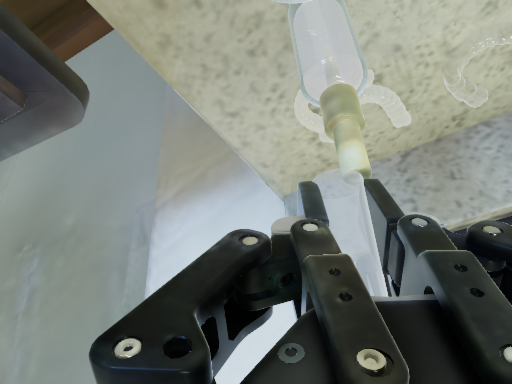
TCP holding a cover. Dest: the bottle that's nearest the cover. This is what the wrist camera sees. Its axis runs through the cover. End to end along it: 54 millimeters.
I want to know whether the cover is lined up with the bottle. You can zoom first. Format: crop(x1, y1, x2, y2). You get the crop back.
crop(260, 130, 420, 290)
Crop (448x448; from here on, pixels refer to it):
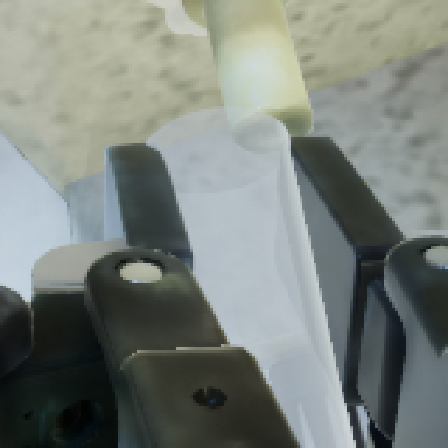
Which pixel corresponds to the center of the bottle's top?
[273, 132]
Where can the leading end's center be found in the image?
[214, 152]
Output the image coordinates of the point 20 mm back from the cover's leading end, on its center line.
[235, 272]
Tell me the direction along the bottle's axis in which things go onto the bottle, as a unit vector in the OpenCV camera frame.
[-0.05, -0.81, 0.59]
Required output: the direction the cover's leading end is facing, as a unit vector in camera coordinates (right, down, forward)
[-0.03, -0.82, 0.58]
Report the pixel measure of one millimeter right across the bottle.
7.0
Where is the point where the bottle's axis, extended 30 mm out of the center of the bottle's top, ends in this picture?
[317, 311]
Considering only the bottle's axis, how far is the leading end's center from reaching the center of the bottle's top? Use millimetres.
4.4 mm
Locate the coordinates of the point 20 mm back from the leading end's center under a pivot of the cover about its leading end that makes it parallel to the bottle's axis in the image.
[238, 271]
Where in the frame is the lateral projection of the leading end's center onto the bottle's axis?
[279, 156]
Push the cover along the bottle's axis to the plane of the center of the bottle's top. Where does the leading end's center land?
[209, 128]
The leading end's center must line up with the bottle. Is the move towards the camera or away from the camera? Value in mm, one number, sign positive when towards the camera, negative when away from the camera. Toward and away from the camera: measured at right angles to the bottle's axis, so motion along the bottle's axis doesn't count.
-4.4
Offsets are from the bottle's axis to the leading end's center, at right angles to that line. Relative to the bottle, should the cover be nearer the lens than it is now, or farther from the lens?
Farther
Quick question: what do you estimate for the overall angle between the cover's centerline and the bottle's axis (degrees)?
1
